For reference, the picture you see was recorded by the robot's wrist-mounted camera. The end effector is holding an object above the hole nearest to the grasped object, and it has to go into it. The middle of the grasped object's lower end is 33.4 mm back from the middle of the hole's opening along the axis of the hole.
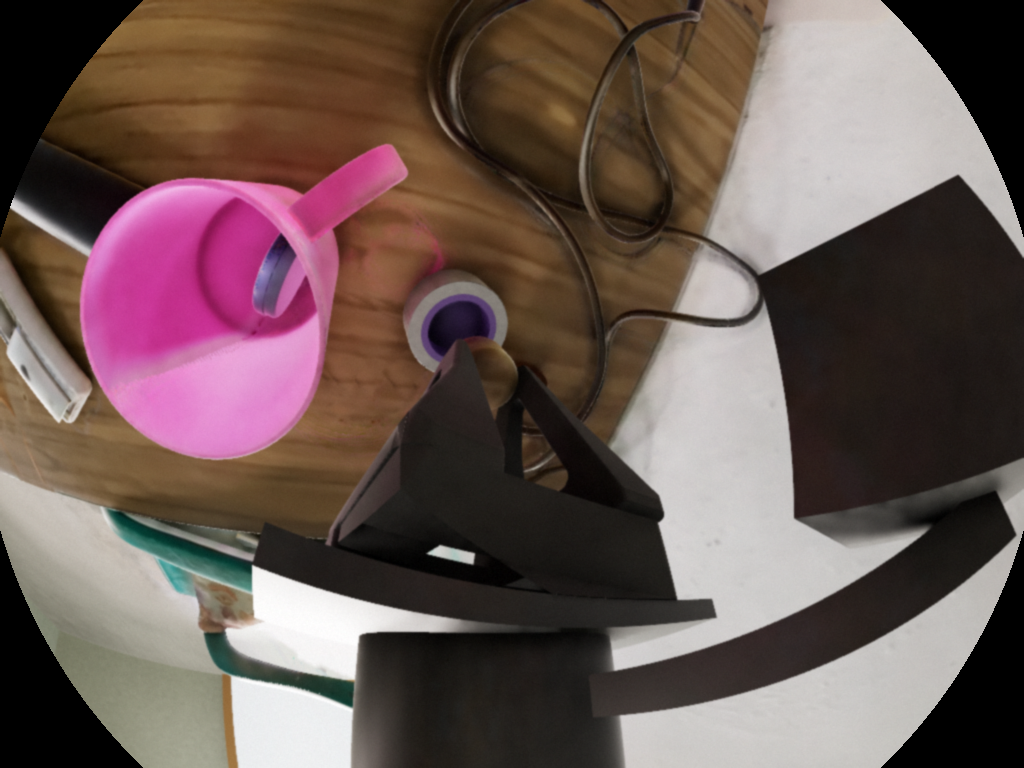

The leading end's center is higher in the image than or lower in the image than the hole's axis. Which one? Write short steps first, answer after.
Leading end at (474, 366), hole at (459, 330)
Gap along the axis ≈ 33.4 mm
Pushed straight in, it lands at (456, 335)
Its miss has a component of 3.6 px toward the bottom of the picture
Scale that way ≈ 1.85 px/mm
Offset = 3.6 / 1.85 = 1.9 mm
Answer: lower
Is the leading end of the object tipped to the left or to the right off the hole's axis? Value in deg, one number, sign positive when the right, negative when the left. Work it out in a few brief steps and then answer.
Leading end at (474, 366)
20 mm back along its center line: (486, 381)
If it were straight, that would be at (489, 390)
The difference has a component of 3.0 px to the left
At about 2.62 px/mm, that's 3.0 / 2.62 = 1.1 mm
Its back end leans asin(1.1 / 20) = 3° that way, so its leading end points to the right
Answer: 3
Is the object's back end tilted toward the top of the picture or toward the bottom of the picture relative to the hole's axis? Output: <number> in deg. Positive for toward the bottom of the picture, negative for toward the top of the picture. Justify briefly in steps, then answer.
Leading end at (474, 366)
20 mm back along its center line: (486, 381)
If it were straight, that would be at (489, 390)
The difference has a component of 9.2 px toward the top of the picture
At about 2.28 px/mm, that's 9.2 / 2.28 = 4.0 mm
Its back end leans asin(4.0 / 20) = 12° that way, so its leading end points toward the bottom of the picture
Answer: -12
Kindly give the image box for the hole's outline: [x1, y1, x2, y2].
[428, 300, 489, 359]
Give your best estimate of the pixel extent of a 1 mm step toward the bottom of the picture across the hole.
1.9
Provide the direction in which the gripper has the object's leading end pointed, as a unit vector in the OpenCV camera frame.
[-0.30, -0.33, 0.90]
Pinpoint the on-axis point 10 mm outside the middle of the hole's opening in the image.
(464, 338)
